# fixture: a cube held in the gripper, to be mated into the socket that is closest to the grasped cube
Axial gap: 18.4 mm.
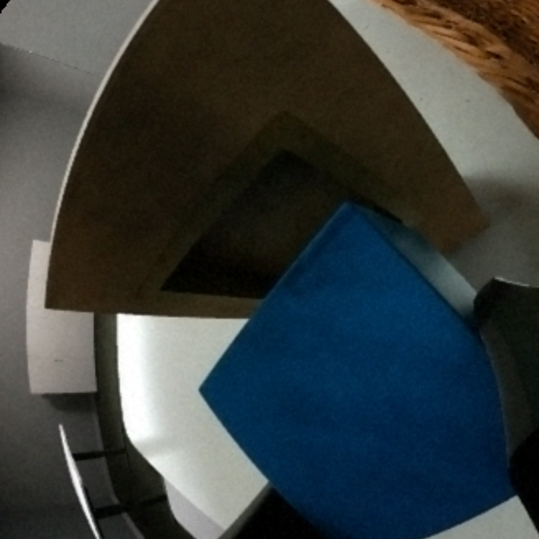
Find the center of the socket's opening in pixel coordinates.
[286, 252]

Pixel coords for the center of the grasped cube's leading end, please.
[320, 298]

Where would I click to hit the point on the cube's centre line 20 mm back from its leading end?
[378, 364]

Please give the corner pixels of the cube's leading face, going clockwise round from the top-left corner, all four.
[345, 197], [416, 229], [310, 339], [195, 389]

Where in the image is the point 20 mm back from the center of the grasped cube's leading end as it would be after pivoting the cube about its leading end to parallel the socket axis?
[352, 380]

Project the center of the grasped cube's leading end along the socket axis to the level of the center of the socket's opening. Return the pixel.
[296, 233]

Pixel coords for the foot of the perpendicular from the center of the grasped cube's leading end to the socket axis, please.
[307, 313]

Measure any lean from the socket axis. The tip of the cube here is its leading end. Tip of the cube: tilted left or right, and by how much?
Left by 19.4°

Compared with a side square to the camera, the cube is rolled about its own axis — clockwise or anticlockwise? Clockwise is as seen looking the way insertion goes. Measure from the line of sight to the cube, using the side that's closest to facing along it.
Anticlockwise

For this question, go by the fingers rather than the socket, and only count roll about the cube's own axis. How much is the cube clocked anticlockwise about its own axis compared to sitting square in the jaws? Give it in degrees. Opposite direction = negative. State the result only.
-1.0

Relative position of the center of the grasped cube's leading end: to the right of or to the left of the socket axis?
Right

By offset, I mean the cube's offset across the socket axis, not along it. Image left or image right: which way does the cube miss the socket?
Image right

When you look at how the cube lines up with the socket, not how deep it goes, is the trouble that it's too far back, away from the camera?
No

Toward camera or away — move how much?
7.5 mm away from the camera.

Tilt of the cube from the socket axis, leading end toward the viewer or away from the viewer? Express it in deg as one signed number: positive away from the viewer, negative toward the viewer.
-3.2

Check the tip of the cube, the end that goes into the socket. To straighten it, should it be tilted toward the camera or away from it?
Away from it

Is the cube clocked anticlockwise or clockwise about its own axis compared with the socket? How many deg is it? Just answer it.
2.6° clockwise
